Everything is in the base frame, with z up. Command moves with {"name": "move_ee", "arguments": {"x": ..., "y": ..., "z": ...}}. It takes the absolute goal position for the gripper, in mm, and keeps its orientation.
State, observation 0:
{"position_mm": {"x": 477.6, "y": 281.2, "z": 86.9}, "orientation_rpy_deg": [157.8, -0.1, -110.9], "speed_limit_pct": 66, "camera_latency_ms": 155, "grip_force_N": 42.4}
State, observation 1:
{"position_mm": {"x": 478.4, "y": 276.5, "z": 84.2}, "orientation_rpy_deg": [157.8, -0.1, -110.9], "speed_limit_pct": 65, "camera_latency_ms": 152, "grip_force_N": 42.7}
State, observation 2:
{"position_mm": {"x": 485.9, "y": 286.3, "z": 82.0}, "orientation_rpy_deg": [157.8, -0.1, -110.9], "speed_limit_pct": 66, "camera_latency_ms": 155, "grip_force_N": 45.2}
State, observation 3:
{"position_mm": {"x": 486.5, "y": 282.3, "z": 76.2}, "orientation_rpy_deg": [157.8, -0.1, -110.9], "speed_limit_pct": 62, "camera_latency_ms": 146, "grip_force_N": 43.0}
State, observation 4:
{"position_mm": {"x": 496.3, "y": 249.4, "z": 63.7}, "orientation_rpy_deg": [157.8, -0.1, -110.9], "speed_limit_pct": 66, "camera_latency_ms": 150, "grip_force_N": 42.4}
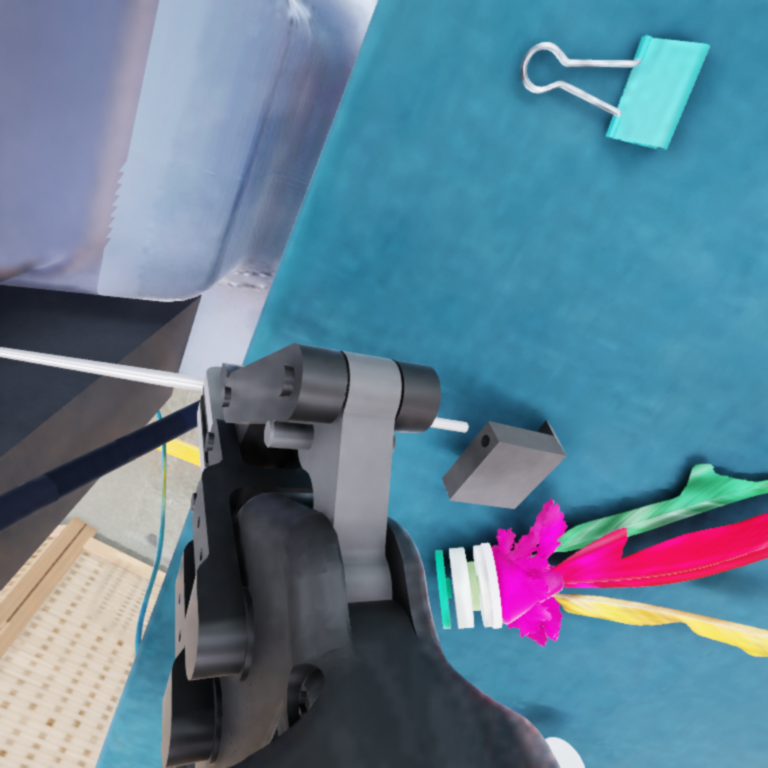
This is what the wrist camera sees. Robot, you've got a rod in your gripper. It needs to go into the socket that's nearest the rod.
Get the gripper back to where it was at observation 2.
{"name": "move_ee", "arguments": {"x": 485.9, "y": 286.3, "z": 82.0}}
